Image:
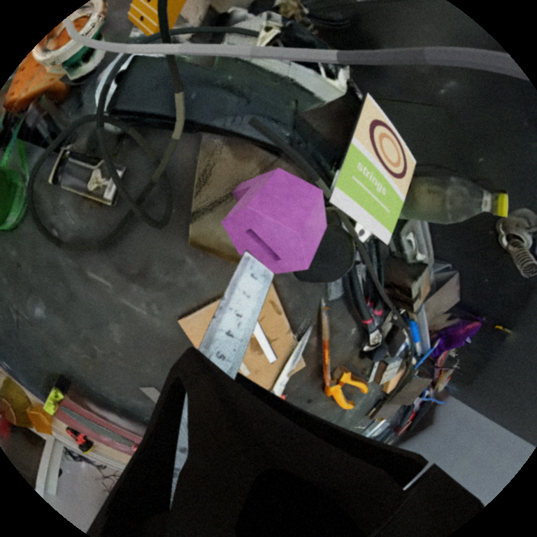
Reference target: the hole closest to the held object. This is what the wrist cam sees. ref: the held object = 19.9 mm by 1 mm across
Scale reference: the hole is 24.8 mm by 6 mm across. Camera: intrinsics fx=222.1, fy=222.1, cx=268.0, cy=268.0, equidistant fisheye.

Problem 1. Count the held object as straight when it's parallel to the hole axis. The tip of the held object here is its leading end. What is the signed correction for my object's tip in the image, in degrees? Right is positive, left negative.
6°
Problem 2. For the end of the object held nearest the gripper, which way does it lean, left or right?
right
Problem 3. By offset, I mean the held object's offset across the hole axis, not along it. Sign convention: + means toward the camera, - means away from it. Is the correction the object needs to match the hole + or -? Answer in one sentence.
The correction is -.
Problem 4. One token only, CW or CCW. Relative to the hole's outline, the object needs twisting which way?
CW
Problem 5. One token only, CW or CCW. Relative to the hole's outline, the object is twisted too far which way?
CCW
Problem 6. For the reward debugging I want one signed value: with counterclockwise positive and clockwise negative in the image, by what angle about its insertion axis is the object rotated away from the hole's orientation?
6°
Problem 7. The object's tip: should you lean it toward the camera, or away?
toward
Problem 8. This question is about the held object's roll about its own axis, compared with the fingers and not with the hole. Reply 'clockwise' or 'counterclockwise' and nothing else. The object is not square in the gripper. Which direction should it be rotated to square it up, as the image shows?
clockwise
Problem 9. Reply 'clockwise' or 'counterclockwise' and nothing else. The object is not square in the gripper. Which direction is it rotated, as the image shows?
counterclockwise
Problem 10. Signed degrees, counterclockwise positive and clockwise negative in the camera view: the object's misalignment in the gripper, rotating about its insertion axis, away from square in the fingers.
7°
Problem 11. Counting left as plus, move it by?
3.1 mm
